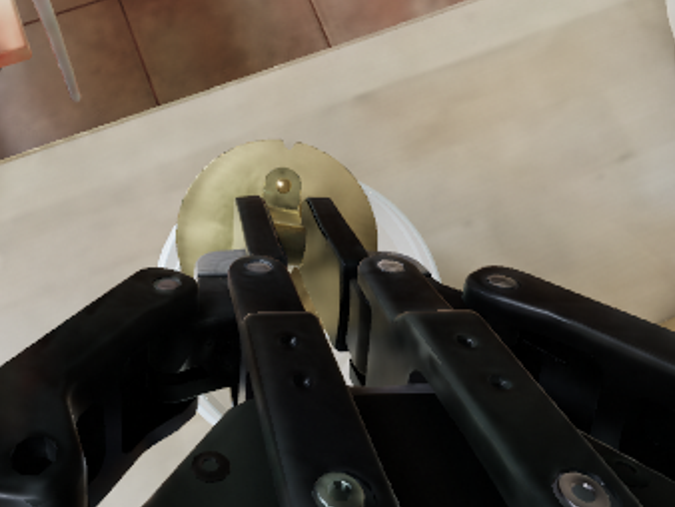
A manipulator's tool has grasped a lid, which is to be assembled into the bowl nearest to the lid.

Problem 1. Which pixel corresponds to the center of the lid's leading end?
(274, 237)
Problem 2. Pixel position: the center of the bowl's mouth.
(309, 306)
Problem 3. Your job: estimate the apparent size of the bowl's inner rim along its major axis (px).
282
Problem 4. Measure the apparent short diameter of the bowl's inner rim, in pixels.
263
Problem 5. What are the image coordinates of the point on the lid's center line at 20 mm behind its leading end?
(280, 243)
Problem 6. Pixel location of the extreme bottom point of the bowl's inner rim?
(316, 453)
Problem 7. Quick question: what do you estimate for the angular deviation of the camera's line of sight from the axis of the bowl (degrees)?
15.7
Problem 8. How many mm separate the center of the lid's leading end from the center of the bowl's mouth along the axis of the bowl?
10 mm
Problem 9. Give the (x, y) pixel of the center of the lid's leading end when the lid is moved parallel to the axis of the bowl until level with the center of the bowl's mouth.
(268, 238)
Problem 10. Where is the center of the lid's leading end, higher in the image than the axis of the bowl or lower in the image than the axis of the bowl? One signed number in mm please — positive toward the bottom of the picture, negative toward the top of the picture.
-21
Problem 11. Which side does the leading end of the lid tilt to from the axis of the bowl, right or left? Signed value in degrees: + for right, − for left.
8.7
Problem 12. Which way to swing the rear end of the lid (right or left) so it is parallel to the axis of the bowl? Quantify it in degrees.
8.7° right
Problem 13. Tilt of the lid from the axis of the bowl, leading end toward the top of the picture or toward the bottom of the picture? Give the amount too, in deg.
6.6° up
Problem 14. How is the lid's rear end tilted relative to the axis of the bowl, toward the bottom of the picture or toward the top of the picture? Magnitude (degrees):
6.6° down
